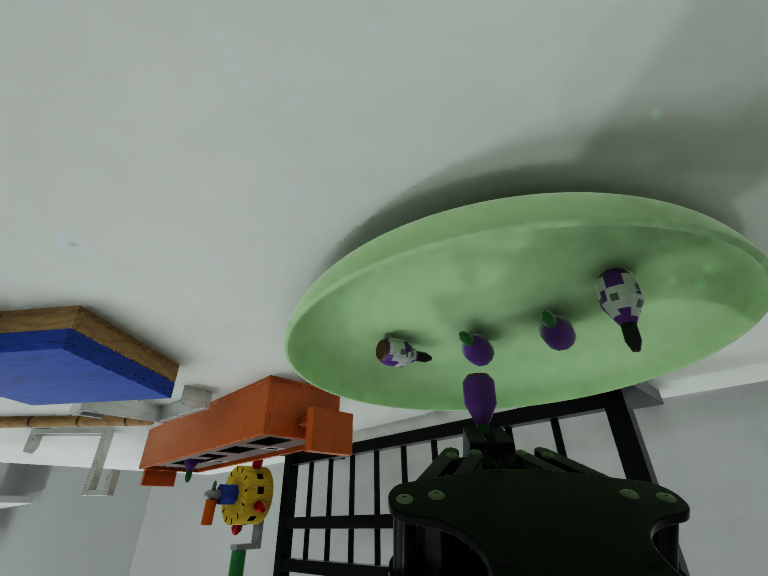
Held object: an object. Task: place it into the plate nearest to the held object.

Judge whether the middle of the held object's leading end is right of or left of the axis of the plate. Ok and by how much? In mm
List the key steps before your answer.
Leading end at (477, 374), plate at (500, 360)
Gap along the axis ≈ 1.8 mm
Pushed straight in, it lands at (477, 371)
Its miss has a component of 24.4 px left
Scale that way ≈ 2.15 px/mm
Offset = 24.4 / 2.15 = 11.3 mm
=> Left, 11.3 mm
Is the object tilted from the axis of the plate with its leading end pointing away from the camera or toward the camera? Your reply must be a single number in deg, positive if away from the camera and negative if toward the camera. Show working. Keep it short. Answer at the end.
If it were straight, the object would be seen about 73° from end-on
It's seen about 80° from end-on
Its tail end leans 80 - 73 = 7° away from the camera, so its leading end points toward the camera
=> -7
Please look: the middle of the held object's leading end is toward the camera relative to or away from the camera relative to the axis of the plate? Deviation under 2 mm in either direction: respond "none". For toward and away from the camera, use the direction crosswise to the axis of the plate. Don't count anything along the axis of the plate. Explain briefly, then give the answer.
Leading end at (477, 374), plate at (500, 360)
Gap along the axis ≈ 1.8 mm
Pushed straight in, it lands at (477, 371)
Its miss has a component of 8.4 px away from the camera
Scale that way ≈ 0.68 px/mm
Offset = 8.4 / 0.68 = 12.4 mm
=> Away
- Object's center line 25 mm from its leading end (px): (483, 428)
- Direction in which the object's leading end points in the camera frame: [-0.01, -0.92, 0.39]
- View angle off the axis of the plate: 71°
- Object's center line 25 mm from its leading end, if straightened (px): (485, 427)
